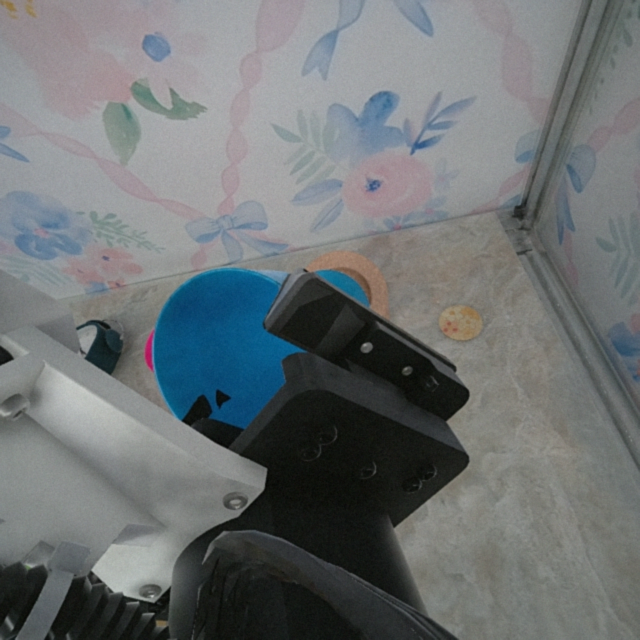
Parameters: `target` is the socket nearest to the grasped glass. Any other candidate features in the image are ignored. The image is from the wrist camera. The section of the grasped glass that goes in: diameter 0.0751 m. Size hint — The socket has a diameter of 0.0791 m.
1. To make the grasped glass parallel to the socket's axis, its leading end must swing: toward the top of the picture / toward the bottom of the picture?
down

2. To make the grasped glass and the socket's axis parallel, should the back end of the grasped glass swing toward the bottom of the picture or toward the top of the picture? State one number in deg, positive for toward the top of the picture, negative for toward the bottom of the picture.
3

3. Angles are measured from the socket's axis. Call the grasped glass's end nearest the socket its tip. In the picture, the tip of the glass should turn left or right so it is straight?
left

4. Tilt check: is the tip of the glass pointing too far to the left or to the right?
right

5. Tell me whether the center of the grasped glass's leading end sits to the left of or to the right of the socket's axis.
right

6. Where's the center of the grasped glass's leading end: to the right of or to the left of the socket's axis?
right

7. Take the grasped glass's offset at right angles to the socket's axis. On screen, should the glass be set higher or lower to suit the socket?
higher

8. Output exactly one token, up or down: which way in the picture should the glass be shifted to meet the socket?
up

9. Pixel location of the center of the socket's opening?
[340, 297]

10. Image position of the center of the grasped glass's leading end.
[327, 313]

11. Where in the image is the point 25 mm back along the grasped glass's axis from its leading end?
[319, 317]

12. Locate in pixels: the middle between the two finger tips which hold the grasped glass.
[258, 341]

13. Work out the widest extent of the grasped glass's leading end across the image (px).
87

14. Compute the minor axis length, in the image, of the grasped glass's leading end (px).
83

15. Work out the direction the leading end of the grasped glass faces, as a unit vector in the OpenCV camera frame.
[0.27, -0.14, 0.95]

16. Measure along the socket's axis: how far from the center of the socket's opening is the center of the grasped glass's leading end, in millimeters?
Unclear when looking along the axis: roughly 120 to 169 mm. A look from the side would settle it.

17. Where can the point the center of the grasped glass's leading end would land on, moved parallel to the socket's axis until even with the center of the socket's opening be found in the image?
[345, 304]
